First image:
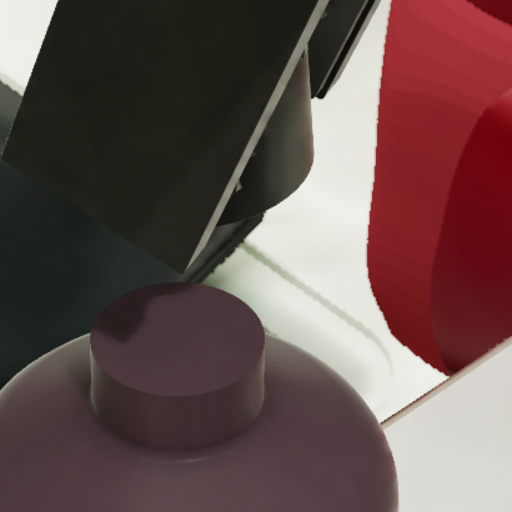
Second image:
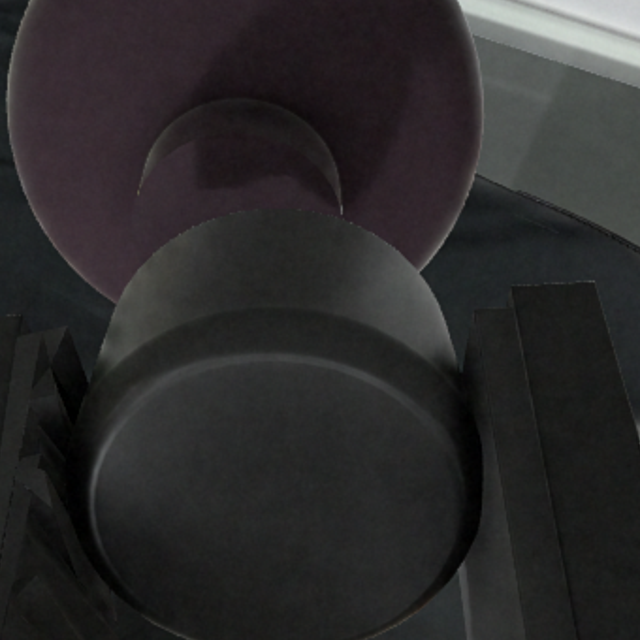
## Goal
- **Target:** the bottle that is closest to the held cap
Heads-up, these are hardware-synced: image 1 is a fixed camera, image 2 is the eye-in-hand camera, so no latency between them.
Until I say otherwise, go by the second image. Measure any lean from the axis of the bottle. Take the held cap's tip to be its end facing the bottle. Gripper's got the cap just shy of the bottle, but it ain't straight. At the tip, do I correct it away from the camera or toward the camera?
Toward
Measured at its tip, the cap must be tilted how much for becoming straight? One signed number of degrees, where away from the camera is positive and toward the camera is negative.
-6°
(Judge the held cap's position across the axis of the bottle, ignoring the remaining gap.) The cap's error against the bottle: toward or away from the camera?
Toward
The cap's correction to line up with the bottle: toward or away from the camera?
Away
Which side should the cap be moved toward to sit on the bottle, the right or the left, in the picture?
left
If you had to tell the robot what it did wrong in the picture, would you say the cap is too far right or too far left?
I'd say it's too far right.
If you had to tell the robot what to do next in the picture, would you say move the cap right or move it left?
I'd say move it left.
